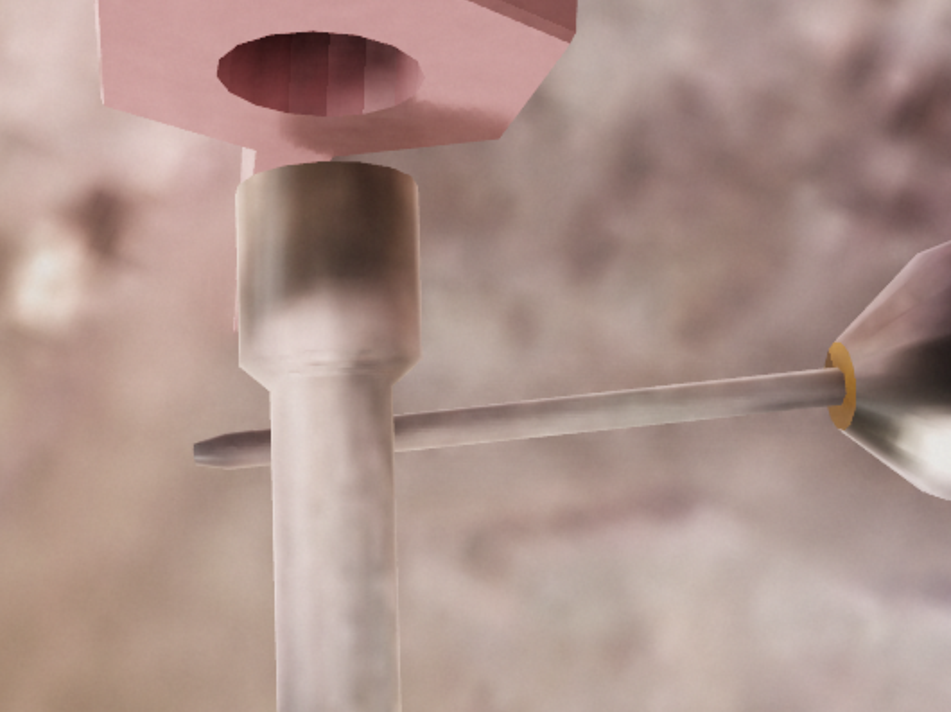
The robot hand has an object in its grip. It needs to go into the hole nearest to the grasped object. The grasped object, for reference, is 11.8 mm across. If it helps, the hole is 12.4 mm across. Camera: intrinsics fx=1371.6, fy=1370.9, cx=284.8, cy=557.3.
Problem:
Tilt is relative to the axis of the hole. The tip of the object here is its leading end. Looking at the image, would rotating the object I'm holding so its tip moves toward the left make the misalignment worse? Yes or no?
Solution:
Yes
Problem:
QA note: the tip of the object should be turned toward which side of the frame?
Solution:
Right
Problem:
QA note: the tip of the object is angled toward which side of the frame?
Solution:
Left
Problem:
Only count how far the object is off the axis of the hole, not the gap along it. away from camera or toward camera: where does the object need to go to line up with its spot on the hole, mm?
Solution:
toward camera, 7 mm
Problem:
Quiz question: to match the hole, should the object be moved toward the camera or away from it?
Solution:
Toward it
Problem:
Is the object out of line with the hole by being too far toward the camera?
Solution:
No
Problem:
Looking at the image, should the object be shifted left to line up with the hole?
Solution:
Yes
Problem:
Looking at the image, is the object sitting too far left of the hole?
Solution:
No
